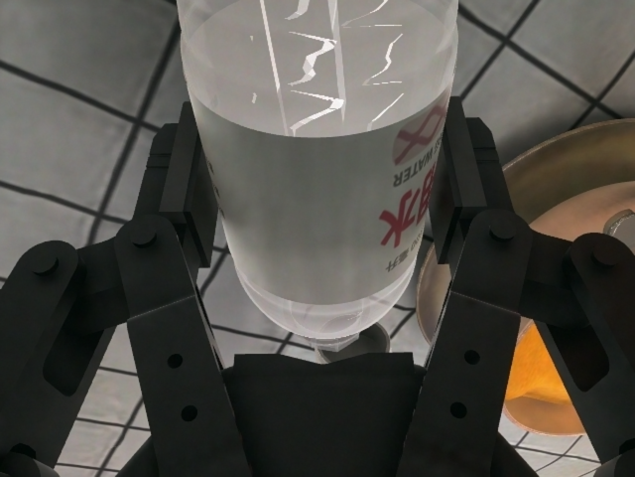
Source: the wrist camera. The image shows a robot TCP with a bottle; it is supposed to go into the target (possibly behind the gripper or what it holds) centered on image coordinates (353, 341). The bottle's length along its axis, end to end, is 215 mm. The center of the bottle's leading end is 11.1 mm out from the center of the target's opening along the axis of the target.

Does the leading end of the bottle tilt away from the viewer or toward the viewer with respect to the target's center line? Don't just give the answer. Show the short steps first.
If it were straight, the bottle would be seen about 43° from end-on
It's seen about 30° from end-on
Its back end leans 43 - 30 = 13° toward the viewer, so its leading end points away from the viewer
=> away
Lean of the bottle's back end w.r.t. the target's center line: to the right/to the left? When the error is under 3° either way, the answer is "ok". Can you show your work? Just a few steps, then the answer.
Leading end at [329, 322]
50 mm back along its center line: [328, 237]
If it were straight, that would be at [329, 213]
The difference has a component of 0.0 px to the right
At about 3.26 px/mm, that's 0.0 / 3.26 = 0.0 mm
Its back end leans asin(0.0 / 50) = 0° that way
=> ok
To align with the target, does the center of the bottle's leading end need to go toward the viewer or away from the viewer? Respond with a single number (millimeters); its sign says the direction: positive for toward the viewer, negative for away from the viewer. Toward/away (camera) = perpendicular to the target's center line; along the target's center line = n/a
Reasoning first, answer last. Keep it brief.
Leading end at [329, 322], target at [353, 341]
Gap along the axis ≈ 11.1 mm
Pushed straight in, it lands at [330, 342]
Its miss has a component of 1.3 px toward the viewer
Scale that way ≈ 2.01 px/mm
Offset = 1.3 / 2.01 = 0.6 mm
=> -0.6
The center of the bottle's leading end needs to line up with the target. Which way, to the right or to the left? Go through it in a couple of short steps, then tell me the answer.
Leading end at [329, 322], target at [353, 341]
Gap along the axis ≈ 11.1 mm
Pushed straight in, it lands at [330, 342]
Its miss has a component of 23.2 px to the left
Scale that way ≈ 2.6 px/mm
Offset = 23.2 / 2.6 = 8.9 mm
=> right
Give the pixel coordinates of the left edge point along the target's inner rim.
[319, 340]
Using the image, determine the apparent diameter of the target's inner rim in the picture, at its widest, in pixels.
67
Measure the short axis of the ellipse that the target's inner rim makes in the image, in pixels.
51
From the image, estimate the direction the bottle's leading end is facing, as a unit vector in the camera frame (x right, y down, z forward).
[0.03, 0.63, 0.78]
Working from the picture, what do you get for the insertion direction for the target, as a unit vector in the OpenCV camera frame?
[0.02, 0.78, 0.62]
